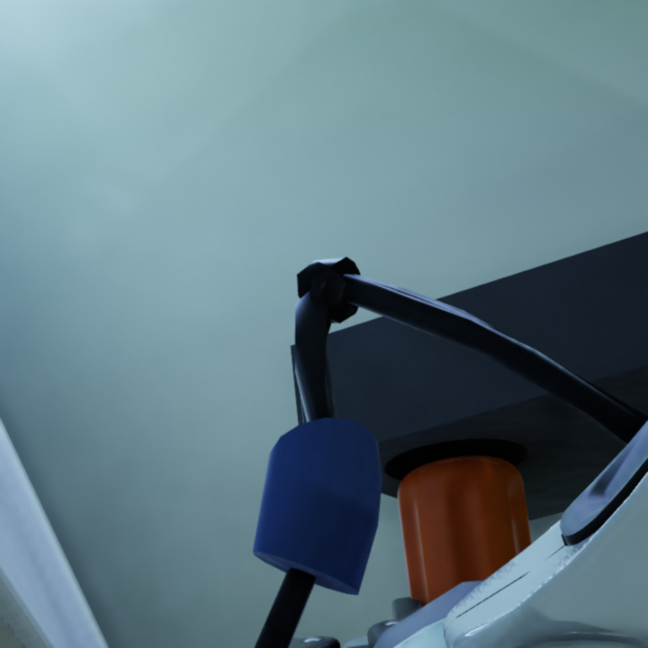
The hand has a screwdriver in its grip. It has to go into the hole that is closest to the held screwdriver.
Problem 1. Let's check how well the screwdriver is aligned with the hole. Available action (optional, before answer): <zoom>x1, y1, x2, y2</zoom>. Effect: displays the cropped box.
<zoom>350, 350, 610, 610</zoom>
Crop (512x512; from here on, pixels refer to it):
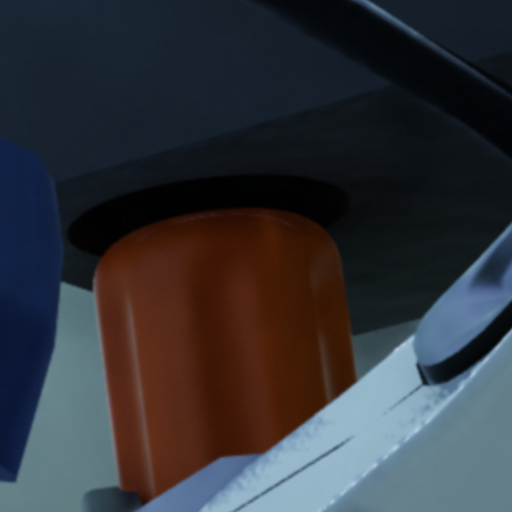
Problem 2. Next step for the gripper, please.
It's lined up and straight, so push it straight in.
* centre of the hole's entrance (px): (208, 219)
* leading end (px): (211, 237)
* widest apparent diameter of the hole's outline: 286 px
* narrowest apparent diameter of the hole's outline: 81 px
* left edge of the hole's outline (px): (66, 236)
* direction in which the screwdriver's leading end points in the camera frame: [-0.11, -0.93, 0.35]
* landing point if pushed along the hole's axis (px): (209, 220)
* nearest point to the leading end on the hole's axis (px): (211, 236)
